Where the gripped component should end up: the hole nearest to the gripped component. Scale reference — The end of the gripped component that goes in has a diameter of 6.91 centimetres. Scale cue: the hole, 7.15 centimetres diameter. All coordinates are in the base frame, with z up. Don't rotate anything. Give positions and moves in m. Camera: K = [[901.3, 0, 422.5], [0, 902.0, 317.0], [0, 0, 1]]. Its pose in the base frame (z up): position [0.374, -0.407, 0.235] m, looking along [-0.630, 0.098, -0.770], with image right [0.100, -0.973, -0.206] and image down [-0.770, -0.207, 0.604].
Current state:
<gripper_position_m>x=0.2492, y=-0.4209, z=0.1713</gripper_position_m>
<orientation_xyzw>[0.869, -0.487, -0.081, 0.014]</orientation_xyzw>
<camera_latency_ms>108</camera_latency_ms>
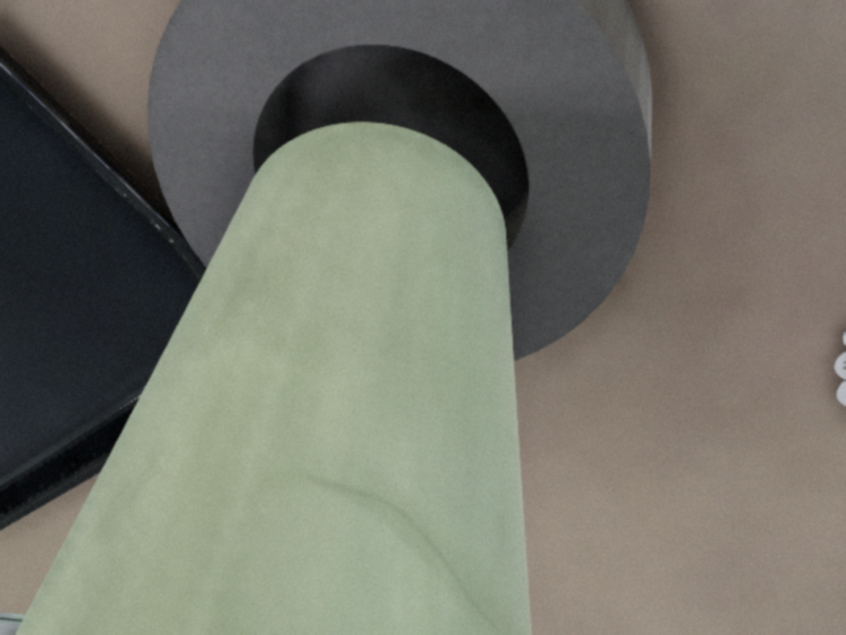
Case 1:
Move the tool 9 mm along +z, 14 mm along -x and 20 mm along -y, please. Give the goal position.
x=0.2352, y=-0.4409, z=0.1803
